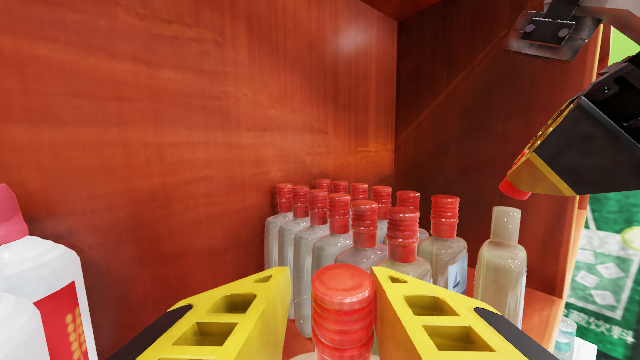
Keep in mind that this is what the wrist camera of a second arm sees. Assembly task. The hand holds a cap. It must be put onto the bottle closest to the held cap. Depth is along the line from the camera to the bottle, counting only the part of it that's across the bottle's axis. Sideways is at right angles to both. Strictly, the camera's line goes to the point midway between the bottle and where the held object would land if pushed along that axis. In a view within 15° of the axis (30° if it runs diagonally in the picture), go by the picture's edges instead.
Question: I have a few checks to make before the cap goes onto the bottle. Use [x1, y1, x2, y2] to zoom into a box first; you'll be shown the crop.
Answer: [460, 140, 560, 240]
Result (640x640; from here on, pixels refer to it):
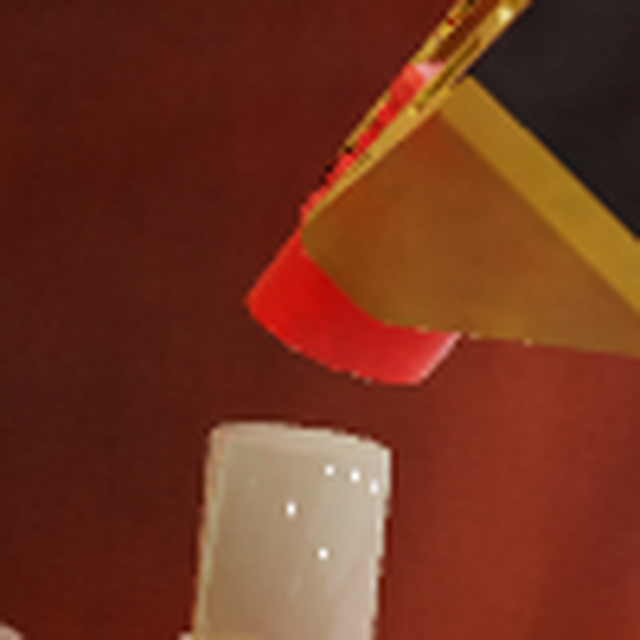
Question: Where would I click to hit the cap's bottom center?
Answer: (332, 337)
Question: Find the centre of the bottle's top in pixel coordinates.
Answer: (298, 441)
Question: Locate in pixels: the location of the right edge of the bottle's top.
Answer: (392, 453)
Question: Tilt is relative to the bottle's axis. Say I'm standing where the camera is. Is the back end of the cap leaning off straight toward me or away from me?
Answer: Toward
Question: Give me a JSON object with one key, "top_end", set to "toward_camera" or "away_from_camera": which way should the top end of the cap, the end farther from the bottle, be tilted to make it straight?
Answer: {"top_end": "away_from_camera"}
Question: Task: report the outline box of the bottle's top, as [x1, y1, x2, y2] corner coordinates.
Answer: [210, 424, 391, 461]
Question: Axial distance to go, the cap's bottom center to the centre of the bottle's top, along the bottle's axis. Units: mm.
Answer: 13 mm
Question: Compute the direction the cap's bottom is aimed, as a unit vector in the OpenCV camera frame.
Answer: [-0.14, 0.82, 0.55]
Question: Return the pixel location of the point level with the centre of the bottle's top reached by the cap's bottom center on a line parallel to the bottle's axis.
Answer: (323, 428)
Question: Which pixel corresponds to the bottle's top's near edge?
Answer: (296, 457)
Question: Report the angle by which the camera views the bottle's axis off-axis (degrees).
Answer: 78
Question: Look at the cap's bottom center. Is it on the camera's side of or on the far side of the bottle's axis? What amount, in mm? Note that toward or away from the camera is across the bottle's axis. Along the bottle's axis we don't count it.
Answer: Unclear from this view: somewhere between 8 mm to the far side and 24 mm to the far side. A closer look or another angle would help.
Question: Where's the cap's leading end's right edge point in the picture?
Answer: (424, 374)
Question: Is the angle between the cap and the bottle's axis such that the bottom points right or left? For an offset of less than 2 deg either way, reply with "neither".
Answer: Left
